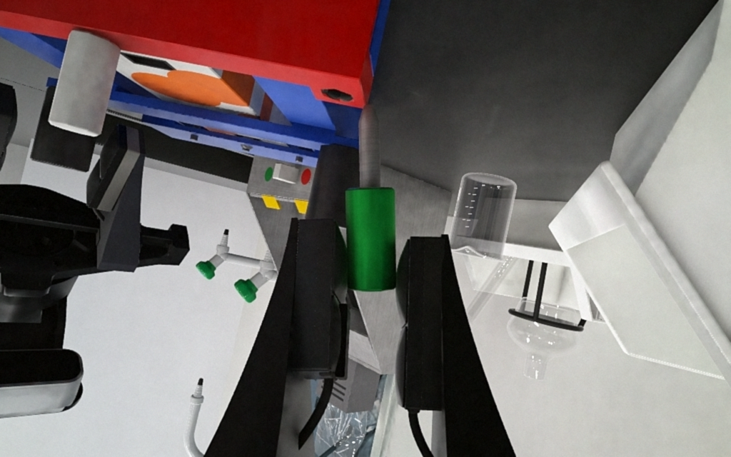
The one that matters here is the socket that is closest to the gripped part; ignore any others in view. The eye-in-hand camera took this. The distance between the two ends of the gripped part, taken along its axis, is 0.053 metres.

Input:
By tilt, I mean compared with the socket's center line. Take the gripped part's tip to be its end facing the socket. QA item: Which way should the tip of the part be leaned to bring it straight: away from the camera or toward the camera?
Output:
The tip should be leaned 2° away from the camera.

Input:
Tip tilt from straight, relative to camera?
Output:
2° toward the camera.

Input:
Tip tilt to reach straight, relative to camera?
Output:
2° away from the camera.

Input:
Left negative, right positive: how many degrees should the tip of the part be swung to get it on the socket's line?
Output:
14°

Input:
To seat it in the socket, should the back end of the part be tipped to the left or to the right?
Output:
left

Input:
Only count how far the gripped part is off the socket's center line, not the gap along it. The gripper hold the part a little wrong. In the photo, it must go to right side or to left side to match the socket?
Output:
Left side
